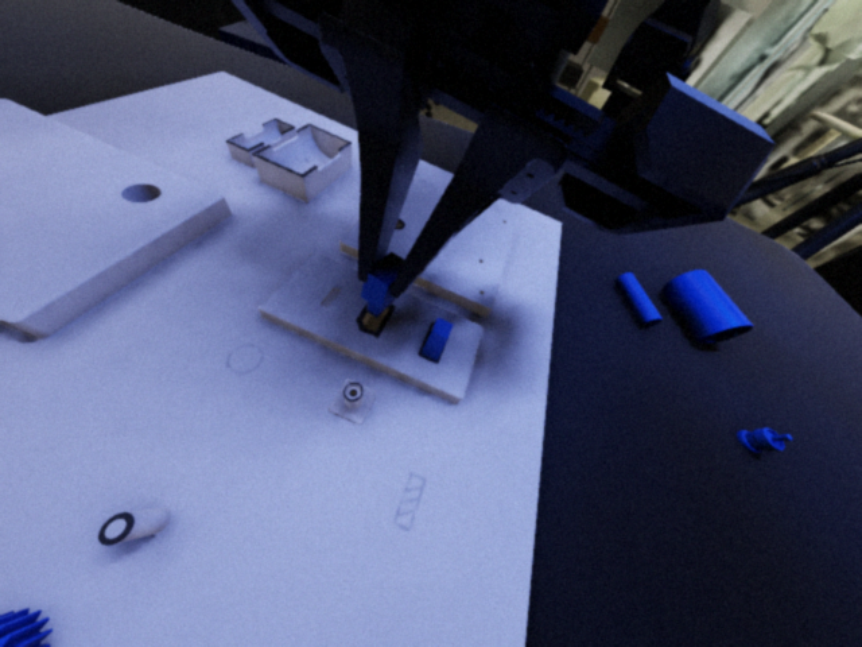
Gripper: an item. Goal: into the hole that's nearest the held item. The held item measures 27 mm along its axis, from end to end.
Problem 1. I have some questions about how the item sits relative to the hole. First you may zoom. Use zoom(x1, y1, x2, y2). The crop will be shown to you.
zoom(320, 210, 460, 350)
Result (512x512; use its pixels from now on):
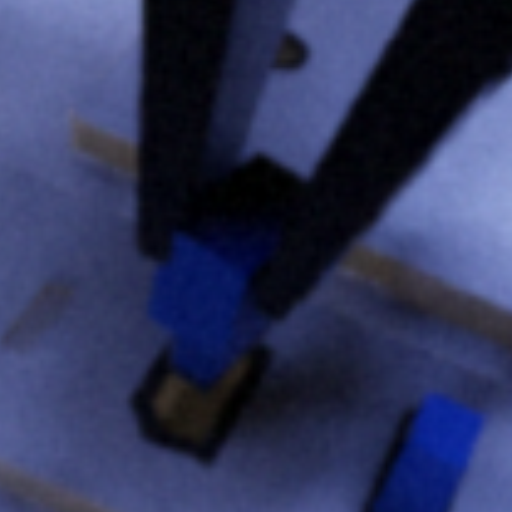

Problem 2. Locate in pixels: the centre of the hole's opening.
(201, 386)

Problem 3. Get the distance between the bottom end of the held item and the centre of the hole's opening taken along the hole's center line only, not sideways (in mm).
10.5

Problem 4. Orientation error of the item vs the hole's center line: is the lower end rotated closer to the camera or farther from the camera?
Closer

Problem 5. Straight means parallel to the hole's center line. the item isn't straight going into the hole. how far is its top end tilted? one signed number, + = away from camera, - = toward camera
+7°

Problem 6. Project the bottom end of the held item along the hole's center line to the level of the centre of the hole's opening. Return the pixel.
(211, 386)

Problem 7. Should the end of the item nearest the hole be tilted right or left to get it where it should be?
right

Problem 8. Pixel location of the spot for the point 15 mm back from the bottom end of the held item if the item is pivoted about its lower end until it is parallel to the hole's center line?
(223, 284)

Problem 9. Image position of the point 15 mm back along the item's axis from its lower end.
(236, 275)
